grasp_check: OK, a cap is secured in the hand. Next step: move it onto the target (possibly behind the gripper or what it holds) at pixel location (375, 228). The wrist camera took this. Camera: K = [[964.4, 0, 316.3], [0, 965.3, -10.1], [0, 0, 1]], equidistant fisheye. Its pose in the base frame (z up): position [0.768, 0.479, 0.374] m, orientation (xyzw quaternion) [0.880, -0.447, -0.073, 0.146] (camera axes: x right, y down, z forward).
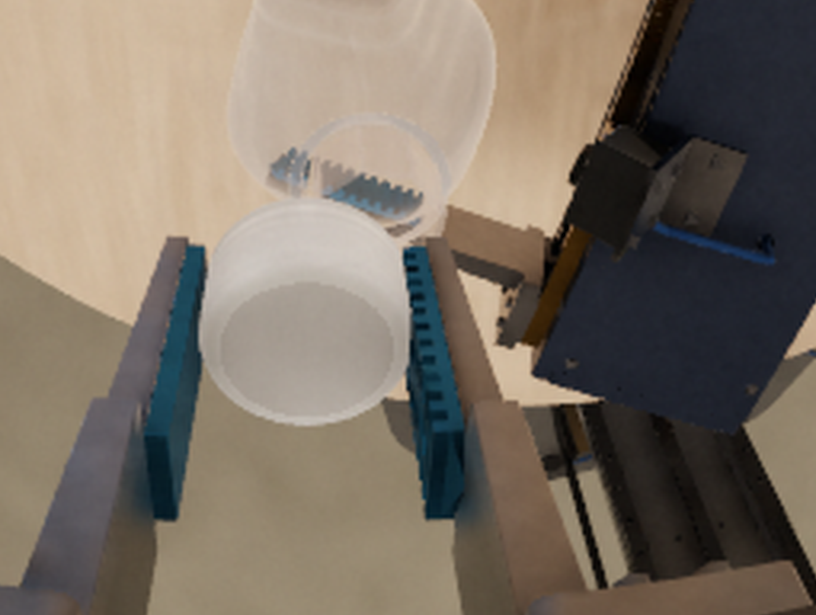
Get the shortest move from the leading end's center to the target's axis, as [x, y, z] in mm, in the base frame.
[3.9, -13.2, 0.0]

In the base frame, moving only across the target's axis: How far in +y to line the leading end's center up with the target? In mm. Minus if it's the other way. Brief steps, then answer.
Move right ≈ 12.7 mm, along [0.63, -0.78, 0.00]
Move away from the camera ≈ 5.3 mm, along [-0.78, -0.63, 0.00]
y: 12.7 × -0.78 + 5.3 × -0.63 = -13.2 mm
=> -13.2

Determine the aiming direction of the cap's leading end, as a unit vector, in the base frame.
[-0.04, -0.02, -1.00]

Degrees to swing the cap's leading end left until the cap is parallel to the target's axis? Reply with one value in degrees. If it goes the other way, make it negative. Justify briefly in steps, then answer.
Leading end at [306, 274]
20 mm back along its center line: [306, 346]
If it were straight, that would be at [305, 350]
The difference has a component of 1.2 px right
At about 6.64 px/mm, that's 1.2 / 6.64 = 0.2 mm
Its back end leans asin(0.2 / 20) = 1° that way, so its leading end points left
=> -1

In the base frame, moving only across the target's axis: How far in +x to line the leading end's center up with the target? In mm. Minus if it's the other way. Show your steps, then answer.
Move right ≈ 12.7 mm, along [0.63, -0.78, 0.00]
Move away from the camera ≈ 5.3 mm, along [-0.78, -0.63, 0.00]
x: 12.7 × 0.63 + 5.3 × -0.78 = 3.9 mm
=> 3.9

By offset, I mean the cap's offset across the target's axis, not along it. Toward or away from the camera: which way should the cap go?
Away from the camera

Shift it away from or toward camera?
Away

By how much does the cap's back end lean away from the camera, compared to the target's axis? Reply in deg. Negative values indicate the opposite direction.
-2

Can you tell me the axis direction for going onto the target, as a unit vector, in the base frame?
[0.00, 0.00, -1.00]

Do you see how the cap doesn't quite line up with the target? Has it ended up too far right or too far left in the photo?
It's ended up too far left.

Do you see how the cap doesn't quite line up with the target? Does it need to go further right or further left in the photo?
It needs to go further right.

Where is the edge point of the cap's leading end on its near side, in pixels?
[301, 192]

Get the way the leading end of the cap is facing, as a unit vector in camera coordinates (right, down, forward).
[-0.01, -0.29, 0.96]

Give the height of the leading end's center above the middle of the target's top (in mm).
21.3

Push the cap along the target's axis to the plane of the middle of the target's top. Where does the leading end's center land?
[307, 208]
